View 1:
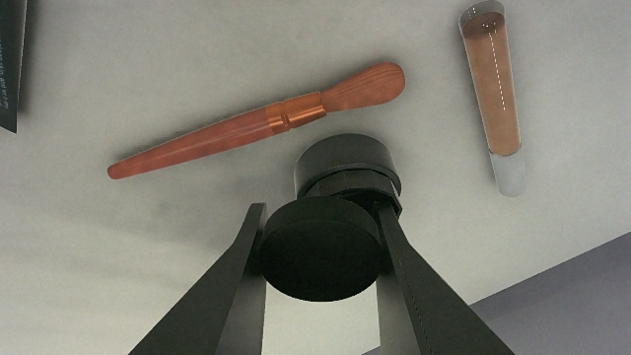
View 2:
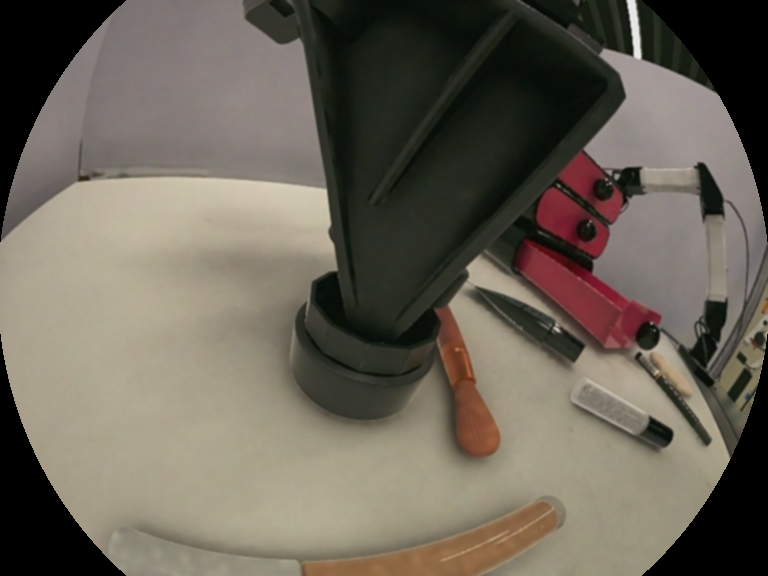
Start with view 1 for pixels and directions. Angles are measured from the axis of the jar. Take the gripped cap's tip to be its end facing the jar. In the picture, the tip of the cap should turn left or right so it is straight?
left
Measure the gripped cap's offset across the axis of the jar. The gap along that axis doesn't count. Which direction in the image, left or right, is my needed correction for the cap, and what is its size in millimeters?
Right, 14.8 mm
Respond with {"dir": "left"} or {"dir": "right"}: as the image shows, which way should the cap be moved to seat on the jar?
{"dir": "right"}
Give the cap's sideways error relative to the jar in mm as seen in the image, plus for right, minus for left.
-14.8 mm
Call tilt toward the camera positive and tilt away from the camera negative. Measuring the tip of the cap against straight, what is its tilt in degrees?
-14°
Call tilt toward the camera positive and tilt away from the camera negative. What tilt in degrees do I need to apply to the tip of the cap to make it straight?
+14°
